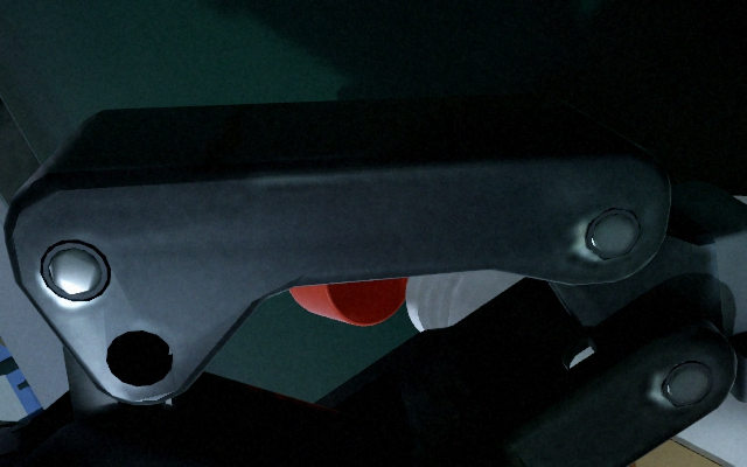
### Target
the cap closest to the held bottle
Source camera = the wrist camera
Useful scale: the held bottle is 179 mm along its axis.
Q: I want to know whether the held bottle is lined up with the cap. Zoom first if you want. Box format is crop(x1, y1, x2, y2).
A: crop(310, 140, 590, 420)
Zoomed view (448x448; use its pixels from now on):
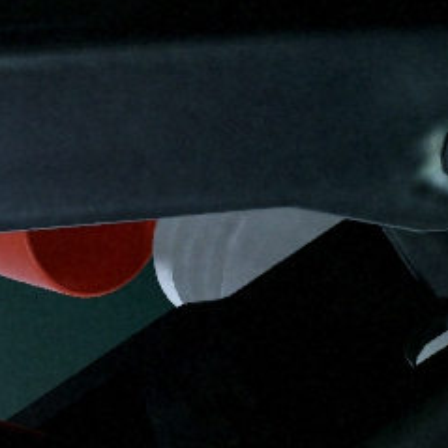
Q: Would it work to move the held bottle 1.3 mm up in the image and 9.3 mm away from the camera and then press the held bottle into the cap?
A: No. That move goes the wrong way. Swing the held bottle's back end 8° up in the image and 4° away from the camera, pivoting on its leading end. Move the held bottle 1.3 mm up in the image and 9.3 mm towards the camera. Then slide it straight in.
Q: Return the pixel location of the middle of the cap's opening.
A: [99, 201]
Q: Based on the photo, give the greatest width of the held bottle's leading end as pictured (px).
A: 165 px
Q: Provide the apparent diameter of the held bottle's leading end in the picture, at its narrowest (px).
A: 122 px
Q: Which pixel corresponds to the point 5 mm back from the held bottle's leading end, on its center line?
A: [236, 240]
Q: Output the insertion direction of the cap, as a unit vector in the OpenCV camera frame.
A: [-0.64, -0.08, 0.76]
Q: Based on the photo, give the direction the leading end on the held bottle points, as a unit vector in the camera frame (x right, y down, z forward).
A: [-0.56, -0.21, 0.80]
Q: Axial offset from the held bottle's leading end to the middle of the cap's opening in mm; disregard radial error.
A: 15.3 mm
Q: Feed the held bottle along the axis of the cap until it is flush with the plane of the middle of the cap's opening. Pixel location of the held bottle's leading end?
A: [143, 217]
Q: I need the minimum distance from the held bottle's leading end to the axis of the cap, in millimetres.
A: 9.4 mm
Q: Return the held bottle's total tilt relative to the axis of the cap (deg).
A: 9°
